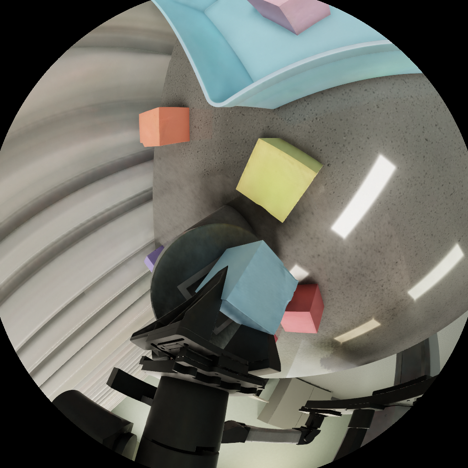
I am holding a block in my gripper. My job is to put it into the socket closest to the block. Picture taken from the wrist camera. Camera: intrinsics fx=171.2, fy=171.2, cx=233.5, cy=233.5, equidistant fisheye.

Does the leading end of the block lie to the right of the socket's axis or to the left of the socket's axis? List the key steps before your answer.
Leading end at (231, 286), socket at (223, 294)
Gap along the axis ≈ 8.5 mm
Pushed straight in, it lands at (228, 285)
Its miss has a component of 5.1 px to the right
Scale that way ≈ 0.79 px/mm
Offset = 5.1 / 0.79 = 6.5 mm
So: Right

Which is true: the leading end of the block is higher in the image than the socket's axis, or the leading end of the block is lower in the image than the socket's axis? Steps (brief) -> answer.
Leading end at (231, 286), socket at (223, 294)
Gap along the axis ≈ 8.5 mm
Pushed straight in, it lands at (228, 285)
Its miss has a component of 8.4 px toward the top of the picture
Scale that way ≈ 0.81 px/mm
Offset = 8.4 / 0.81 = 10.4 mm
So: Higher

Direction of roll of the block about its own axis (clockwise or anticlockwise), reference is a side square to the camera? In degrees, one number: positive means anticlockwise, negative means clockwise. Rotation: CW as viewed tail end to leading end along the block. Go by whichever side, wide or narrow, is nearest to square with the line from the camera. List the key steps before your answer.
Across its leading end, its midline runs from (216, 308) to (244, 266)
Square to the camera, that would run from (228, 312) to (233, 260)
So it's rolled about 31° clockwise
So: -31

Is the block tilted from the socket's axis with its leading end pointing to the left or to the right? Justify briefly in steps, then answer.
Leading end at (231, 286)
50 mm back along its center line: (262, 289)
If it were straight, that would be at (257, 299)
The difference has a component of 5.7 px to the right
At about 0.94 px/mm, that's 5.7 / 0.94 = 6.1 mm
Its tail end leans asin(6.1 / 50) = 7° that way, so its leading end points to the left
So: Left

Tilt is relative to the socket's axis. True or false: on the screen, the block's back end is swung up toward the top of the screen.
True

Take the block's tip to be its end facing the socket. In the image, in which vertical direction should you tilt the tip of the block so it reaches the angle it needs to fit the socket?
Up

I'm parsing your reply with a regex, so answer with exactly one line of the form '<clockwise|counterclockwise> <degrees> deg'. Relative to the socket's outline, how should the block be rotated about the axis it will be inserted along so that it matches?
clockwise 14 deg

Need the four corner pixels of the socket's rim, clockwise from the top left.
(186, 288), (229, 256), (253, 297), (217, 327)

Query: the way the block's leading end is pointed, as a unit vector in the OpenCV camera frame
[-0.56, 0.20, 0.80]
